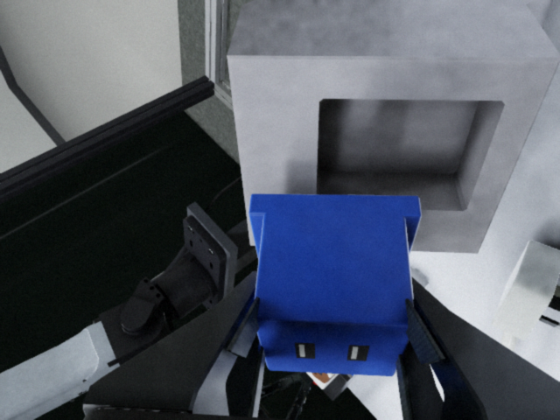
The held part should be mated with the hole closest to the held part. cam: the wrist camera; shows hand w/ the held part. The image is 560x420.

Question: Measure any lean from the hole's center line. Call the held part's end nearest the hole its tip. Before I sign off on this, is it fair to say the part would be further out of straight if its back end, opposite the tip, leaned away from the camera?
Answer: Yes

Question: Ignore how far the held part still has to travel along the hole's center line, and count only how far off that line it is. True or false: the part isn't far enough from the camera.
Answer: False

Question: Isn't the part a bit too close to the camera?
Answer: No

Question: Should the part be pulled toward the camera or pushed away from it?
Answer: pulled

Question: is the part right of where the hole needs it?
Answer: no

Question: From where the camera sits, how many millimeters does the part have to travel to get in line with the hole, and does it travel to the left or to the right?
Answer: 24.9 mm, to the right

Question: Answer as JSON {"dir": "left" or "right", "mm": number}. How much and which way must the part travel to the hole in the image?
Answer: {"dir": "right", "mm": 24.9}

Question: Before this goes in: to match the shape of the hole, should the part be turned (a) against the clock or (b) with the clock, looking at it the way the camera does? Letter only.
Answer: b

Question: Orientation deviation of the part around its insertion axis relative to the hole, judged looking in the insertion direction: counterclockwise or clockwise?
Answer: counterclockwise

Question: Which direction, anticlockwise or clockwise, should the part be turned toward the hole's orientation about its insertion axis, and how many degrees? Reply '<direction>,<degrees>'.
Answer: clockwise,1.6
